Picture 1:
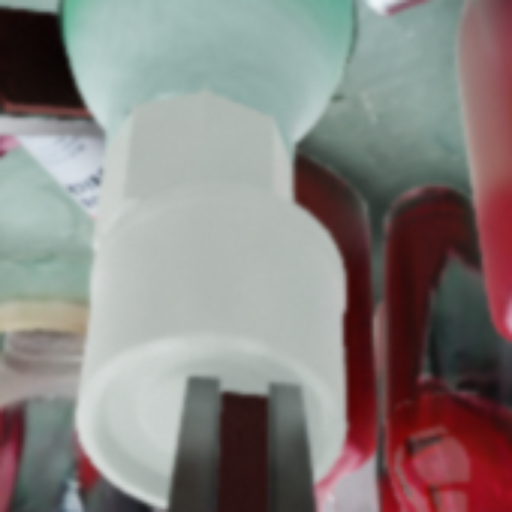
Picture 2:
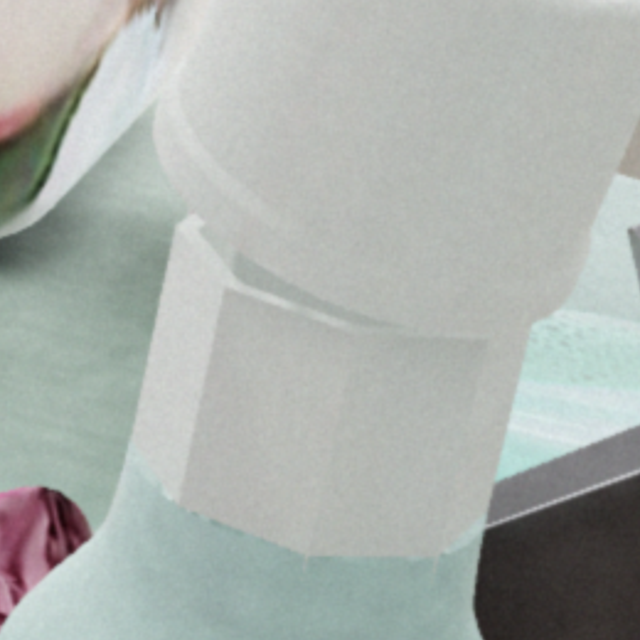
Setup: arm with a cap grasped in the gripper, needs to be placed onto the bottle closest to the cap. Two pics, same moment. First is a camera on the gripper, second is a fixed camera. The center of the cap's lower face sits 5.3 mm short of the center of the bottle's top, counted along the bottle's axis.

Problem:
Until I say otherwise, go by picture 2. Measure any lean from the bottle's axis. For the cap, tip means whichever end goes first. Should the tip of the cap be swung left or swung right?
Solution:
It should be swung right.
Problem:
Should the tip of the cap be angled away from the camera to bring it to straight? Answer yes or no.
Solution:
no
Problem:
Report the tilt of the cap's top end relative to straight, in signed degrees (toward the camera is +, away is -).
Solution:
+7.0°
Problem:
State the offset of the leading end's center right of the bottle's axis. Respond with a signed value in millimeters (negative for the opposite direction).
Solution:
-0.6
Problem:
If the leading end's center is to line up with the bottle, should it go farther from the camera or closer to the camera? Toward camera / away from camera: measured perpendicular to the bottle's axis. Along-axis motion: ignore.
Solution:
Farther
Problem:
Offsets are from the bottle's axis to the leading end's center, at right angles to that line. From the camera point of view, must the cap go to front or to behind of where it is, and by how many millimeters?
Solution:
To behind, 3.9 mm
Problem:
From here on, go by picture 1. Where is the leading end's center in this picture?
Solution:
(218, 278)
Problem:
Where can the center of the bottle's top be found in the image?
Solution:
(192, 254)
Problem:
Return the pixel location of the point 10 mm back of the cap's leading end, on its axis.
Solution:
(215, 333)
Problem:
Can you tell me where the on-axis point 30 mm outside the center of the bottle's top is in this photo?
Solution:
(180, 459)
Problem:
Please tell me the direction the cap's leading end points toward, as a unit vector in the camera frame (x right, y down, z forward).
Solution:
[0.03, -0.62, 0.78]
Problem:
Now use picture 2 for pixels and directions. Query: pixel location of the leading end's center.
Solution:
(359, 210)
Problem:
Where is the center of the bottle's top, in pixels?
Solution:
(356, 260)
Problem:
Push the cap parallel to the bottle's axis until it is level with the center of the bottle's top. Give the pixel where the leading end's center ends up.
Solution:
(343, 279)
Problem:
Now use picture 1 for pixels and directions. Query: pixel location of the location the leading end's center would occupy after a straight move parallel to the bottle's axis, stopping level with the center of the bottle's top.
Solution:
(220, 246)
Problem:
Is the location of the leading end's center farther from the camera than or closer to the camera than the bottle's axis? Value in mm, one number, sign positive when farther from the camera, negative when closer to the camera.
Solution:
-1.9
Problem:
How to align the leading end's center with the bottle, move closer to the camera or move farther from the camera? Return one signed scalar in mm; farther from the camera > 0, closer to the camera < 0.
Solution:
1.9
